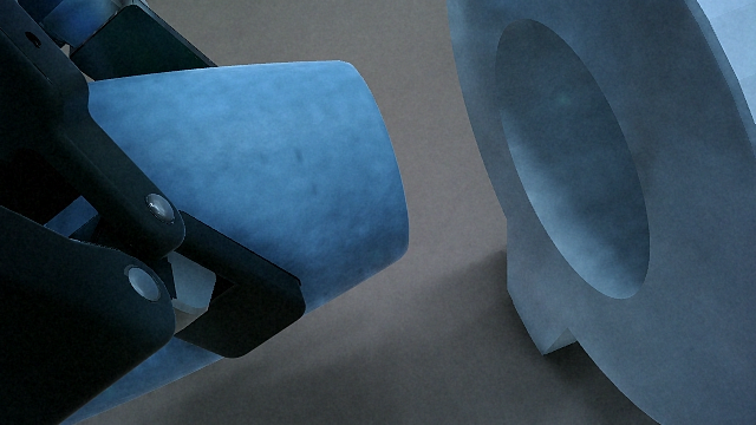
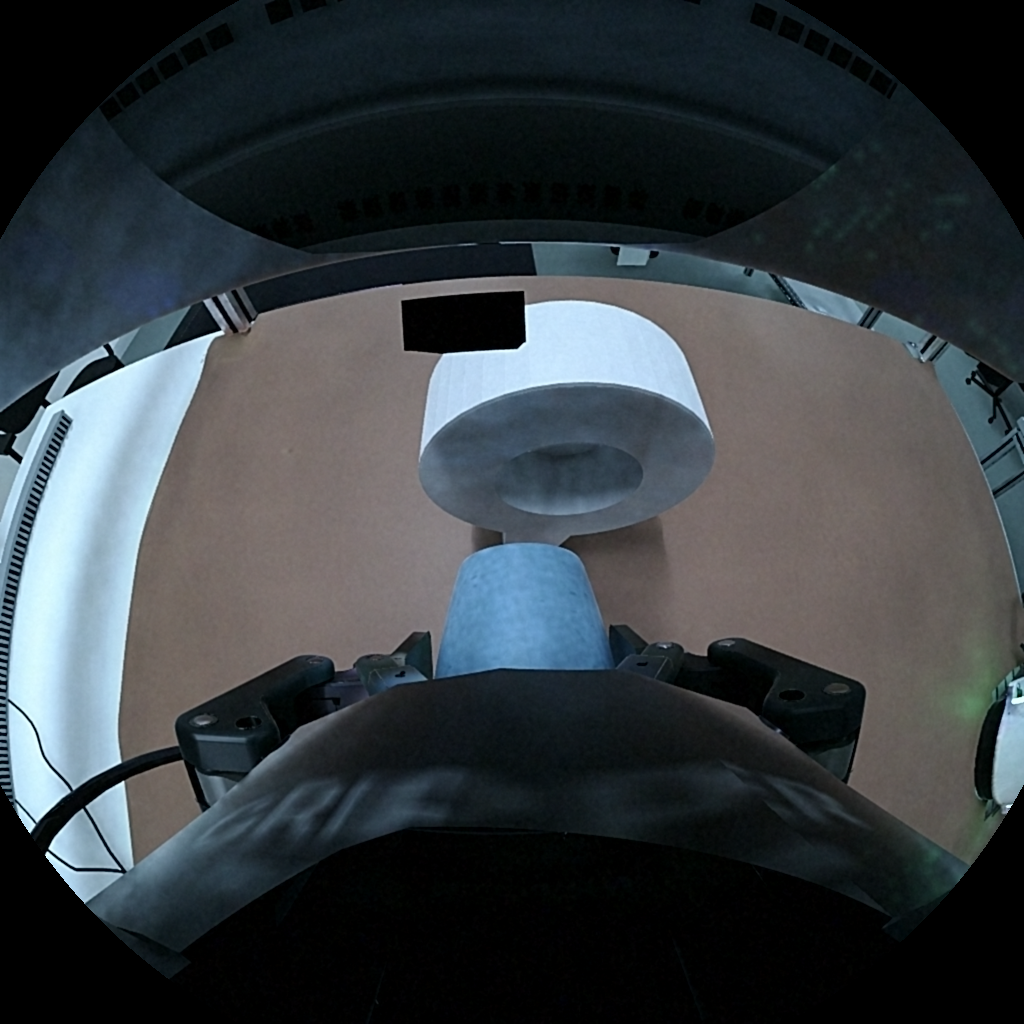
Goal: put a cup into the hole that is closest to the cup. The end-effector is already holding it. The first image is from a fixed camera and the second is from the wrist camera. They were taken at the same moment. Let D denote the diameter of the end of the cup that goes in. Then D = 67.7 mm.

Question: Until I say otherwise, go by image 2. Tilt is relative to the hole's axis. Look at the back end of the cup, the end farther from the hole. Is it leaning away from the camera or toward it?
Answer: Toward it
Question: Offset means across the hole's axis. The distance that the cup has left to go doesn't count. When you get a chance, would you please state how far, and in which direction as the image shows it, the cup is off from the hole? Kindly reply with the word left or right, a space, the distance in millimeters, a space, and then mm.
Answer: left 24 mm
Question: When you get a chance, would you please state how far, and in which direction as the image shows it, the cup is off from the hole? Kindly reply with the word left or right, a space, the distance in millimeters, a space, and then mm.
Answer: left 24 mm
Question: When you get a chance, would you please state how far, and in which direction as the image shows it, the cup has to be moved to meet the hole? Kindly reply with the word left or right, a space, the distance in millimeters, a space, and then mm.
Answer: right 24 mm
